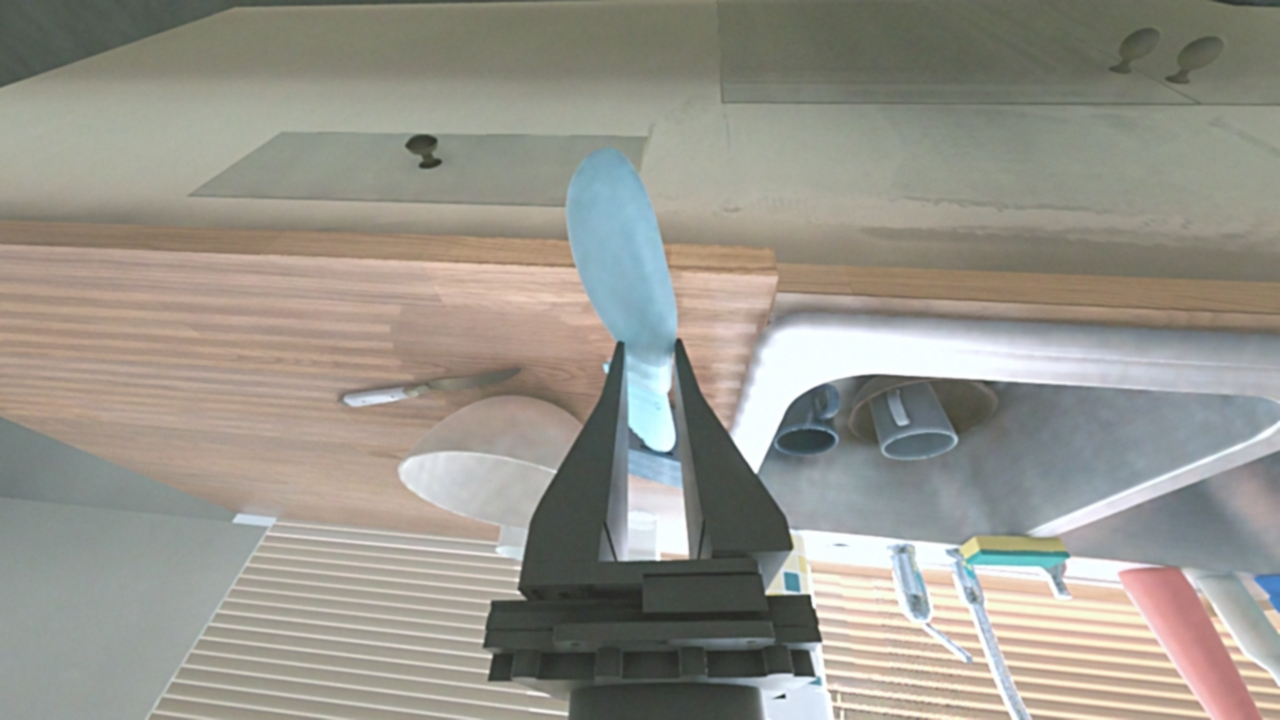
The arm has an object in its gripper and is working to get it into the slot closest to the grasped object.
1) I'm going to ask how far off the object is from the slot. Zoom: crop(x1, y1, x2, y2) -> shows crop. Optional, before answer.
crop(590, 360, 710, 480)
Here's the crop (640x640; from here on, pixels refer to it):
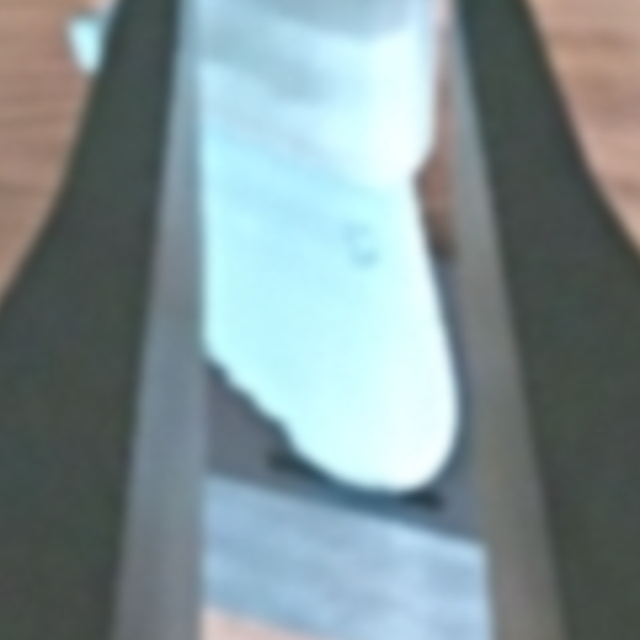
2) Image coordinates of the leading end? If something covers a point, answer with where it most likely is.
(353, 477)
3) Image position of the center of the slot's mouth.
(353, 481)
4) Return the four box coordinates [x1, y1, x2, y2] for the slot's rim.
[263, 451, 445, 511]
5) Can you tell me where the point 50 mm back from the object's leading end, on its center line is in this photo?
(342, 399)
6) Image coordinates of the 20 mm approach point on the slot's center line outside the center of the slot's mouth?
(344, 421)
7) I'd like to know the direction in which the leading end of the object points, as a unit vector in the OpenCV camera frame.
[0.07, 0.41, 0.91]
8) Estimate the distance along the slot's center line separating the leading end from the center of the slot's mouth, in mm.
1 mm
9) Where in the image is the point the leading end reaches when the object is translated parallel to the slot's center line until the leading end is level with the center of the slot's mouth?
(354, 480)
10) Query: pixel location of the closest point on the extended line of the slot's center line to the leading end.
(352, 478)
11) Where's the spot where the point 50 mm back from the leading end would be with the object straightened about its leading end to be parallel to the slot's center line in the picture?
(328, 315)
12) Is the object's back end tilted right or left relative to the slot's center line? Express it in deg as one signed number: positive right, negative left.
0.1
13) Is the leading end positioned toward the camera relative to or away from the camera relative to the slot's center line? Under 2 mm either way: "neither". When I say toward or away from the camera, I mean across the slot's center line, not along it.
neither
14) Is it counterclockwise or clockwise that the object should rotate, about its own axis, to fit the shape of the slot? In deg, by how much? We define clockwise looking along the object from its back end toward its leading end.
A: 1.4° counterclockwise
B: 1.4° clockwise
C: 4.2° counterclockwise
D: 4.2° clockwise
C
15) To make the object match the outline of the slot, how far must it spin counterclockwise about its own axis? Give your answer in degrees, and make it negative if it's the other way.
4.2
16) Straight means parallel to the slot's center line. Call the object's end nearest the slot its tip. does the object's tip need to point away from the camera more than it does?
no
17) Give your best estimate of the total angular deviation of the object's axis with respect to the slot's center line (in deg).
14.6°
